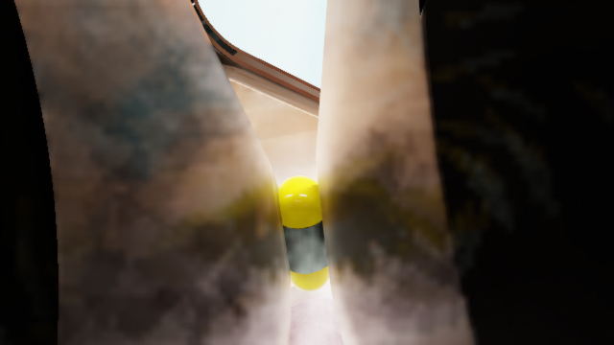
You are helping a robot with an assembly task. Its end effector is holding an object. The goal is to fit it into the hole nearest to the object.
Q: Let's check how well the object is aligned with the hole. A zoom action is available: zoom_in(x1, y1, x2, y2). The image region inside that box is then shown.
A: zoom_in(180, 65, 460, 345)
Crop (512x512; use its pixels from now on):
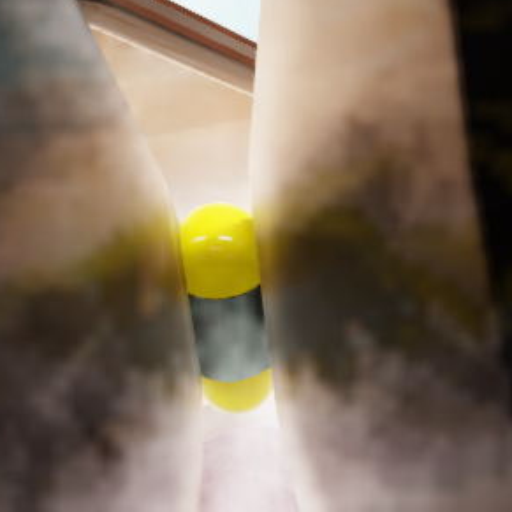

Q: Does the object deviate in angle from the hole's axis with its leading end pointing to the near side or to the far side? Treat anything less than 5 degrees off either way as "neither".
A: neither

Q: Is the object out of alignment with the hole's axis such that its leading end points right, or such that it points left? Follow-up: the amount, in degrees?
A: 1 degree right

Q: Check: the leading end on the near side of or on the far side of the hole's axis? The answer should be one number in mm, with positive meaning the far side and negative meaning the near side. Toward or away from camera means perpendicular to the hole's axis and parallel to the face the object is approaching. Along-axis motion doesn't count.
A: +3.3

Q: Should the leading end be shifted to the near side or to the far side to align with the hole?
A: Near side

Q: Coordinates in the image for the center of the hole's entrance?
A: (252, 474)

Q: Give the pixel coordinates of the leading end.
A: (240, 403)

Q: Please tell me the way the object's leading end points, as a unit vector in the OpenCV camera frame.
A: [0.11, 0.86, 0.49]

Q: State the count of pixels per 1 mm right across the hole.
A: 10.4

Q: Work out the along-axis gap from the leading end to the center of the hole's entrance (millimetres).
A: 6.1

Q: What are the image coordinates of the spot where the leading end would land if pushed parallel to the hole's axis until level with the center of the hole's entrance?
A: (246, 450)
